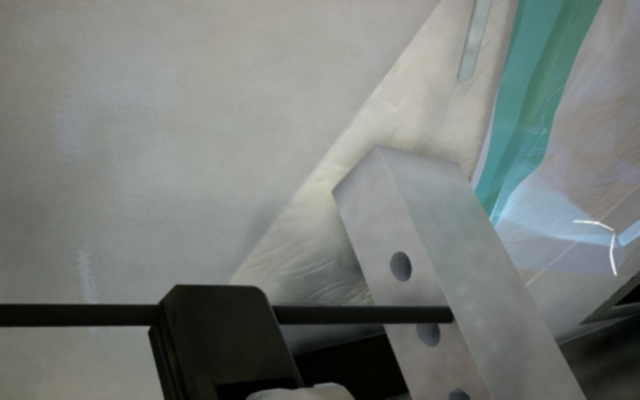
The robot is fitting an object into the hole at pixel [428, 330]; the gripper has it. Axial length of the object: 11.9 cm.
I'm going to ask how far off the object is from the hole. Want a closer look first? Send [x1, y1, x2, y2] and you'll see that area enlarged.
[340, 220, 520, 400]
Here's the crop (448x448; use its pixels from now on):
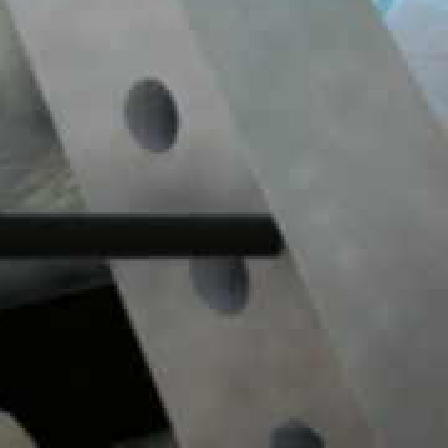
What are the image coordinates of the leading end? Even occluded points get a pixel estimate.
(266, 236)
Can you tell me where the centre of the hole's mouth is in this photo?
(219, 275)
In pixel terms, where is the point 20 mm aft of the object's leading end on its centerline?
(138, 236)
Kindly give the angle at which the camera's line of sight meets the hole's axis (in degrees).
41
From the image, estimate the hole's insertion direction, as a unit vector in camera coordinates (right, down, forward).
[0.77, 0.11, 0.62]
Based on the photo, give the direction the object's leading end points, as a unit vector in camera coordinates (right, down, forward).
[0.77, 0.12, 0.63]
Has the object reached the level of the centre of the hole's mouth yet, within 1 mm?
yes
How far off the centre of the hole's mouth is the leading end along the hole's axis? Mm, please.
0.3 mm
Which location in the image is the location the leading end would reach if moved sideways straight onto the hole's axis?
(217, 275)
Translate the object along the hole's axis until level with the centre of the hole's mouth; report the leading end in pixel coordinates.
(268, 236)
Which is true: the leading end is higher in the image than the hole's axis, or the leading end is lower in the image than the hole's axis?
higher
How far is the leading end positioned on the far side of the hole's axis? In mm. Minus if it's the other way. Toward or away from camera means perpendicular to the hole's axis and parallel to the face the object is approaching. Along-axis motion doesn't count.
-7.2
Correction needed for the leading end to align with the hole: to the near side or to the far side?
far side
